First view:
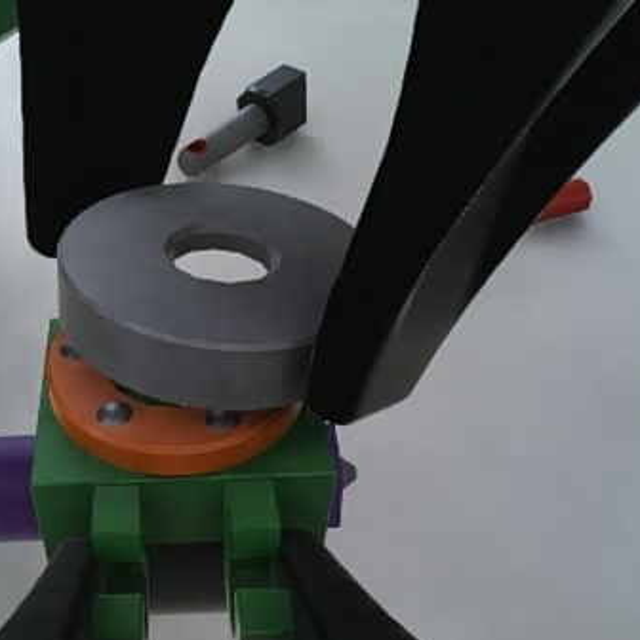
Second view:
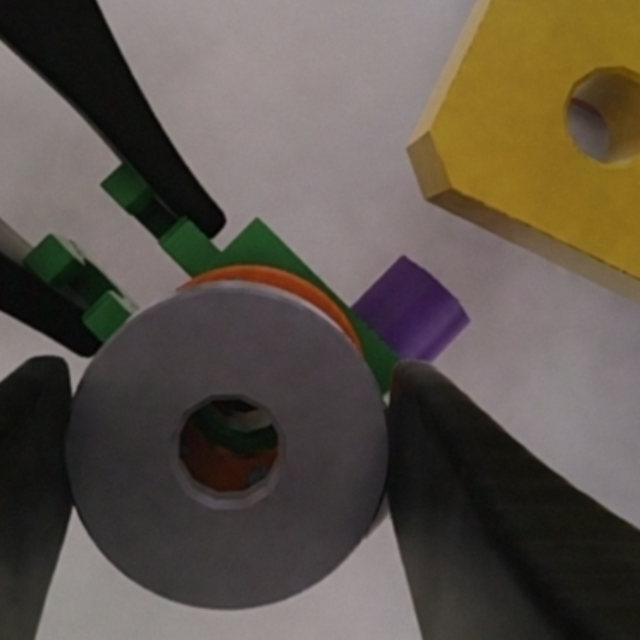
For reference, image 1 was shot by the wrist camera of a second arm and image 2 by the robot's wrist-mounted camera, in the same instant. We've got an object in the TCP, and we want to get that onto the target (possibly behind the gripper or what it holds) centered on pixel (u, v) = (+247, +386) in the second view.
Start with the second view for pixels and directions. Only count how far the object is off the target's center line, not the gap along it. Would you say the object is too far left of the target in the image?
Yes

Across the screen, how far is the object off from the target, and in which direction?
2.9 mm to the left

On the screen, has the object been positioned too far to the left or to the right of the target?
It has been positioned too far to the left.

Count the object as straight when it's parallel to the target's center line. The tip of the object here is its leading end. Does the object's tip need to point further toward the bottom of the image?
Yes

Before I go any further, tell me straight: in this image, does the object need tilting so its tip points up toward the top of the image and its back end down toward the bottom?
No

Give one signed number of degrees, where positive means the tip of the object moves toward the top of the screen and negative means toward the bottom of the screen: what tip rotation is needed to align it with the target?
-8

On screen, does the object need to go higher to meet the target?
Yes
